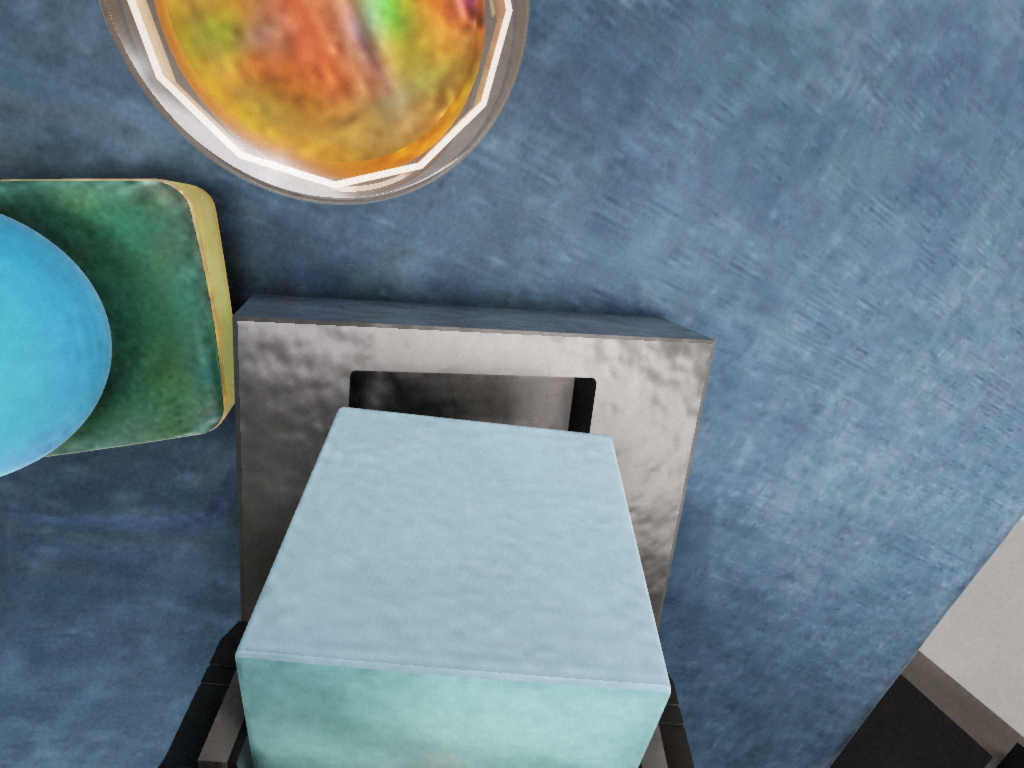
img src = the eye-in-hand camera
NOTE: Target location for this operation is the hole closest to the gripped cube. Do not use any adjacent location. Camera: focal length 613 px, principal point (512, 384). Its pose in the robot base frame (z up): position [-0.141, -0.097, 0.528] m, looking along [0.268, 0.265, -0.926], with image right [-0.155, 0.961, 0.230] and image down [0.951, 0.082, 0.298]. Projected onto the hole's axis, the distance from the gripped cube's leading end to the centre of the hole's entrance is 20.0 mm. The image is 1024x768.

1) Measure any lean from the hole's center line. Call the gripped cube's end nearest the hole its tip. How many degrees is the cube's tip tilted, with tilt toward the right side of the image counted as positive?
16°

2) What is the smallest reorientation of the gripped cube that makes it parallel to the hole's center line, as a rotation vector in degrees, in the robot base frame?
[-11, -16, 0]

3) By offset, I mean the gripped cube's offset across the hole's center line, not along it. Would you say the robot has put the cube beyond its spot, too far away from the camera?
No

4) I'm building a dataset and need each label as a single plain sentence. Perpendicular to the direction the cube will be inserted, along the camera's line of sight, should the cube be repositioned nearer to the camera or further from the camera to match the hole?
It should be repositioned further from the camera.

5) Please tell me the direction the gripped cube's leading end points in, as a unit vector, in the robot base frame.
[-0.27, 0.18, -0.95]

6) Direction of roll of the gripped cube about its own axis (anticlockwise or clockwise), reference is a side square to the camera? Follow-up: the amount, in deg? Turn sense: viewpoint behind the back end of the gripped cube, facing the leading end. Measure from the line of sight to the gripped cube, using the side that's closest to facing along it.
1° clockwise

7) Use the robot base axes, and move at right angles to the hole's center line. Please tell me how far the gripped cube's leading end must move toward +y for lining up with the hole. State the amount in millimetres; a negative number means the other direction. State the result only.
4.9

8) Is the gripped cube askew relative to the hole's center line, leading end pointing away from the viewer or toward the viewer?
Toward

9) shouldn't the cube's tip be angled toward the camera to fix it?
no

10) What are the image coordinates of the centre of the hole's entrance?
(468, 490)

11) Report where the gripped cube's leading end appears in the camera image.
(463, 521)

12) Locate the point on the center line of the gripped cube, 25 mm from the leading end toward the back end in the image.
(456, 591)

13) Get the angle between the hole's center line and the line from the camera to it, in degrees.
29

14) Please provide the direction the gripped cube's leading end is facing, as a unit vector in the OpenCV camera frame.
[0.00, -0.52, 0.85]

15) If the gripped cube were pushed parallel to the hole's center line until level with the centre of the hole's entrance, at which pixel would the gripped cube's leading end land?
(453, 489)
